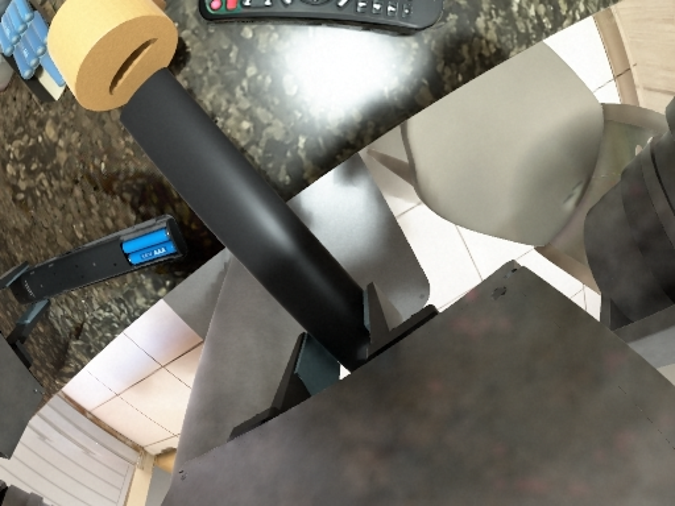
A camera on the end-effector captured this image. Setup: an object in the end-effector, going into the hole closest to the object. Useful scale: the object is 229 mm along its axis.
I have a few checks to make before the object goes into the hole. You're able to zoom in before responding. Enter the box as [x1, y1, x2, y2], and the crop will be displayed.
[20, 10, 360, 350]
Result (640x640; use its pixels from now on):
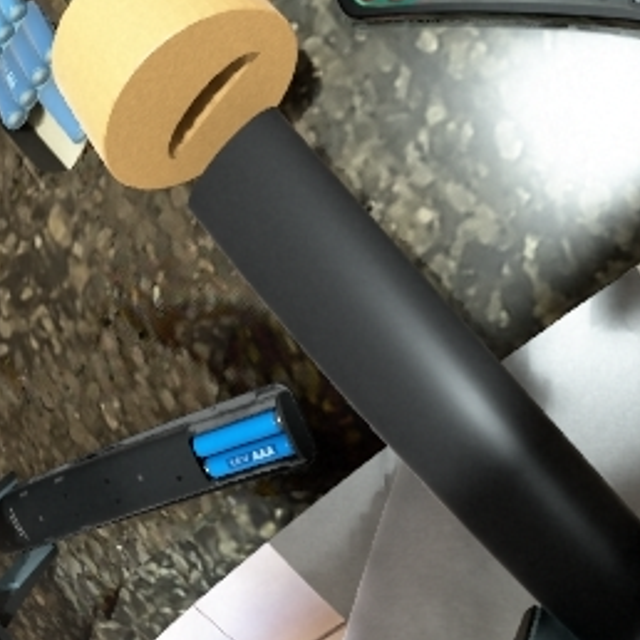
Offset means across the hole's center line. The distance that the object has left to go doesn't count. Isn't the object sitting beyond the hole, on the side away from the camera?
Yes
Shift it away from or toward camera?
Toward
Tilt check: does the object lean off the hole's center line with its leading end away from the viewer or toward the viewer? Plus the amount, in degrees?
4.3° toward
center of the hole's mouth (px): (204, 103)
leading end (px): (222, 157)
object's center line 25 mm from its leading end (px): (272, 217)
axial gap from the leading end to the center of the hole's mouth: 17.9 mm
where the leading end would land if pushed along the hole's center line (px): (193, 119)
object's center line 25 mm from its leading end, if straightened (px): (269, 216)
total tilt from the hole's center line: 4.3°
